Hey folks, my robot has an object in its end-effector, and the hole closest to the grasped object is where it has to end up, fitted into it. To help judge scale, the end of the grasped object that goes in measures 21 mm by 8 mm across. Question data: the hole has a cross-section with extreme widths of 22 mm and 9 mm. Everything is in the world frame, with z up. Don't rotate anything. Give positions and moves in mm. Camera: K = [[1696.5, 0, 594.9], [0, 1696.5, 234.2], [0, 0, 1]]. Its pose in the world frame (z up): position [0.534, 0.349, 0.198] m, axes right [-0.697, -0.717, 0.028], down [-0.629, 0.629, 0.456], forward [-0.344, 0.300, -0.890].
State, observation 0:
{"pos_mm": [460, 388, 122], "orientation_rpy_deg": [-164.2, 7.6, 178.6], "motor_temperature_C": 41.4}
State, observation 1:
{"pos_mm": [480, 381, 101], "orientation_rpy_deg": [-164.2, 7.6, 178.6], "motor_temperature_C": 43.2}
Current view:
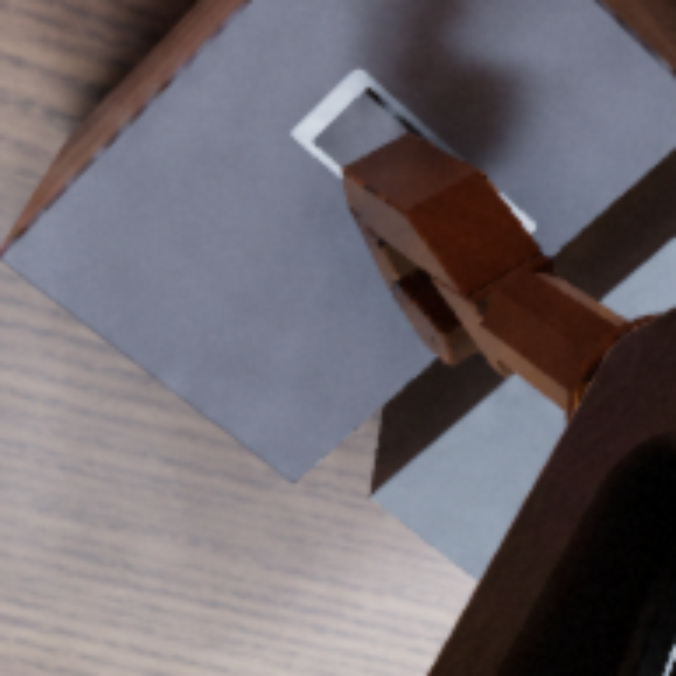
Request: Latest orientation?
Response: [-164.2, 7.6, 178.6]

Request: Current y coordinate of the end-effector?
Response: 381 mm
